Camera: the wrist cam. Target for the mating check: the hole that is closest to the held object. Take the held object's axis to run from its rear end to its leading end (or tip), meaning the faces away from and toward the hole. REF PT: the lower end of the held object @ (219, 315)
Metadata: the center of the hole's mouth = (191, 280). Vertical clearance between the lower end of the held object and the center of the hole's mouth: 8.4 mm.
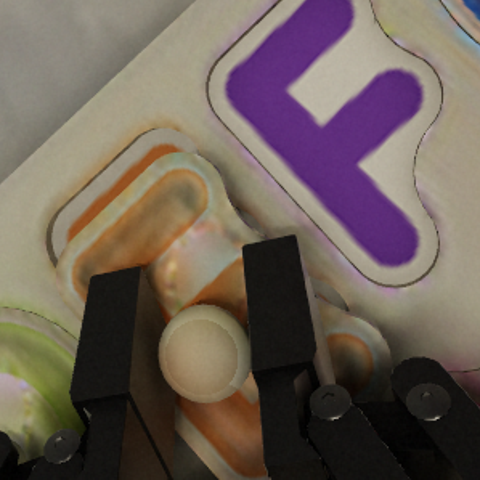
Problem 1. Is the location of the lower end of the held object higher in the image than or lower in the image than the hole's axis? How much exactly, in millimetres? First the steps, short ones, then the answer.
Leading end at (219, 315), hole at (191, 280)
Gap along the axis ≈ 8.4 mm
Pushed straight in, it lands at (227, 304)
Its miss has a component of 22.4 px toward the bottom of the picture
Scale that way ≈ 6.45 px/mm
Offset = 22.4 / 6.45 = 3.5 mm
Answer: 3.5 mm lower

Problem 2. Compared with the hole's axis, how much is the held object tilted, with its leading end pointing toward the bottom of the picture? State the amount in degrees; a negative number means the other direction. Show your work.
Leading end at (219, 315)
10 mm back along its center line: (207, 325)
If it were straight, that would be at (207, 329)
The difference has a component of 4.5 px toward the top of the picture
At about 7.49 px/mm, that's 4.5 / 7.49 = 0.6 mm
Its rear end leans asin(0.6 / 10) = 3° that way, so its leading end points toward the bottom of the picture
Answer: 3

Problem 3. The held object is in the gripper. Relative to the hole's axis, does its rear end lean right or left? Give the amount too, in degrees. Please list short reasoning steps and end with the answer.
Leading end at (219, 315)
10 mm back along its center line: (207, 325)
If it were straight, that would be at (207, 329)
The difference has a component of 0.2 px left
At about 7.31 px/mm, that's 0.2 / 7.31 = 0.0 mm
Its rear end leans asin(0.0 / 10) = 0° that way
Answer: 0°

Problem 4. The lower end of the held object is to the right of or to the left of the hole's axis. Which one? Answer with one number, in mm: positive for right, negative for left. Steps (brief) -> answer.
Leading end at (219, 315), hole at (191, 280)
Gap along the axis ≈ 8.4 mm
Pushed straight in, it lands at (227, 304)
Its miss has a component of 35.5 px right
Scale that way ≈ 6.31 px/mm
Offset = 35.5 / 6.31 = 5.6 mm
Answer: 5.6

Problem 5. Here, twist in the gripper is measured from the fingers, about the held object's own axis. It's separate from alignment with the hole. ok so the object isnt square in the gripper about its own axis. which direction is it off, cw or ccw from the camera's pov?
ccw
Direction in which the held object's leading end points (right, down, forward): [0.22, 0.11, 0.97]
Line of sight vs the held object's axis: 12°
